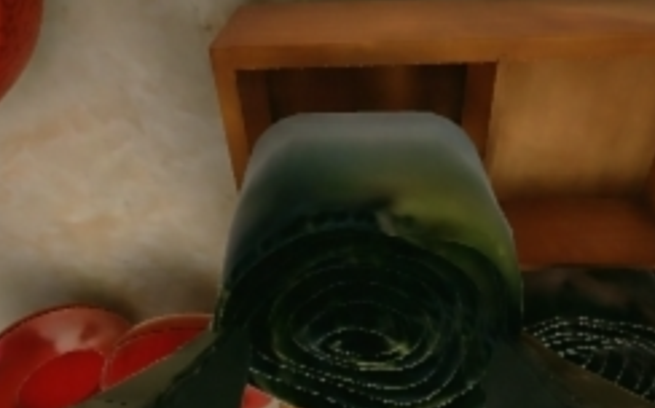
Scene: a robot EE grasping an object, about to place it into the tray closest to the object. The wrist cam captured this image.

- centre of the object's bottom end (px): (362, 212)
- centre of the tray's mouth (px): (366, 179)
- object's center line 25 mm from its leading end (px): (362, 257)
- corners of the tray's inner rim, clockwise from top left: (233, 69), (499, 60), (469, 264), (268, 266)
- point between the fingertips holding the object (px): (364, 312)
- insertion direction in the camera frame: [0.04, -0.61, 0.79]
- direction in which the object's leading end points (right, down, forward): [0.04, -0.61, 0.79]
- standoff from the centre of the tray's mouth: 4 mm
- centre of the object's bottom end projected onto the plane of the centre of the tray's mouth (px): (363, 205)

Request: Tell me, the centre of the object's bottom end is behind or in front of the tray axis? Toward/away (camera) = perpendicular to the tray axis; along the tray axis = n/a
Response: behind

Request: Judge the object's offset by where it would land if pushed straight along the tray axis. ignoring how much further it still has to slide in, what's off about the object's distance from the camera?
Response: it's too far
